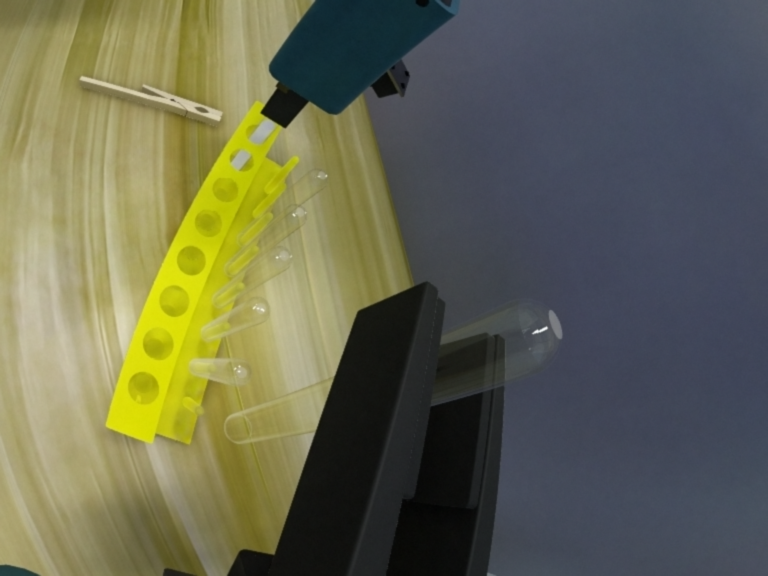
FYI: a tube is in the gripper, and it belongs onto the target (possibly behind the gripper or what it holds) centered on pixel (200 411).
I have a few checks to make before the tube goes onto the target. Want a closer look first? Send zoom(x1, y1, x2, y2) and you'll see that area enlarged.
zoom(190, 370, 290, 470)
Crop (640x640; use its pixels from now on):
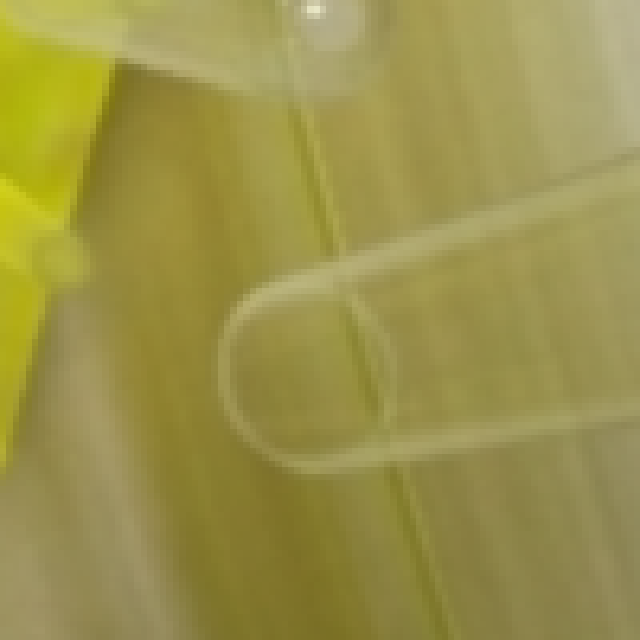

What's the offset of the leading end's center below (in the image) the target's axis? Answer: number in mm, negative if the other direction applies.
-2

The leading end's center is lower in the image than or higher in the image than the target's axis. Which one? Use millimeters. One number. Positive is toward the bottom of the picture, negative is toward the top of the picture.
-2

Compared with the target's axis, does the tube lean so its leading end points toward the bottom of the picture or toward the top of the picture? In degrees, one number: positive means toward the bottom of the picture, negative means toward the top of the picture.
13

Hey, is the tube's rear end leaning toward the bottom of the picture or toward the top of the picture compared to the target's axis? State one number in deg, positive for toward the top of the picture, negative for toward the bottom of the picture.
13
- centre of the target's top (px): [64, 266]
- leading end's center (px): [309, 374]
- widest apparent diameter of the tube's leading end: 200 px
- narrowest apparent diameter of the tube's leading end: 178 px
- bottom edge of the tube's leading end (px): [318, 473]
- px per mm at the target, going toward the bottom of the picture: 9.1
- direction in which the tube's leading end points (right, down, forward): [-0.67, 0.40, 0.62]

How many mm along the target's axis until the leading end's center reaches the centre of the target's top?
Can't tell exactly from nearly end-on: about 79 to 107 mm. A look from the side would settle it.
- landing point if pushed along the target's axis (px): [103, 253]
